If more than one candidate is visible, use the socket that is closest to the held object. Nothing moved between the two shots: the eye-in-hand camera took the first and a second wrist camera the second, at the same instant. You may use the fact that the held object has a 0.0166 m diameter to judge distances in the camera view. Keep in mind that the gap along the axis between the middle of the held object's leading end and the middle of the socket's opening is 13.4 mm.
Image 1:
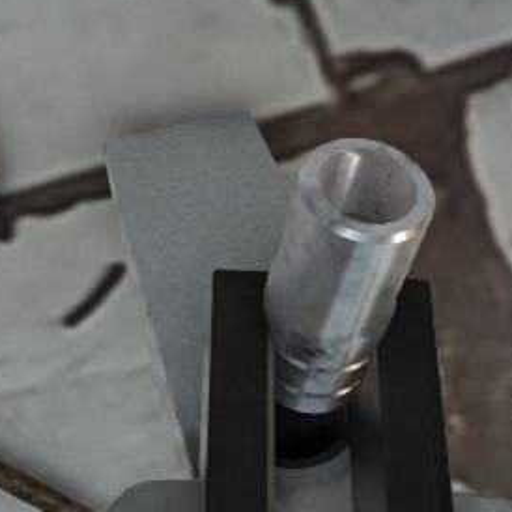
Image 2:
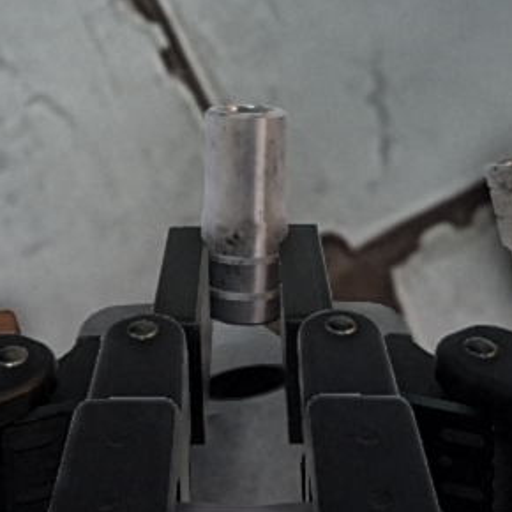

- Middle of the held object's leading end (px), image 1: [306, 361]
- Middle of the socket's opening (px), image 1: [293, 408]
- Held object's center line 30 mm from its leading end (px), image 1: [351, 233]
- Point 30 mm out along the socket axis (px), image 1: [288, 275]
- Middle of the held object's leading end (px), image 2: [243, 311]
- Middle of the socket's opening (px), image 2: [245, 381]
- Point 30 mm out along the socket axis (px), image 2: [218, 224]
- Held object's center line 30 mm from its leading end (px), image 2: [245, 156]
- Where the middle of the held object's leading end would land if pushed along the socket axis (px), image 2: [255, 382]
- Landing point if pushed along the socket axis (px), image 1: [307, 416]

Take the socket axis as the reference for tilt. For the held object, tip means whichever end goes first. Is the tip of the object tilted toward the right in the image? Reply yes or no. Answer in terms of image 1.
no

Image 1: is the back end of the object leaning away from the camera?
no

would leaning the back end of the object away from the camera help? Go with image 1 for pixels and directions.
yes

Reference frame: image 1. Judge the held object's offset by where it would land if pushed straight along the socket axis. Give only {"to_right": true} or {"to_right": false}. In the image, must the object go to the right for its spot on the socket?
{"to_right": false}

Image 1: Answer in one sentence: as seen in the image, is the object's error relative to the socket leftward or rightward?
Its error is rightward.

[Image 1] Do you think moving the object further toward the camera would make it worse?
Yes
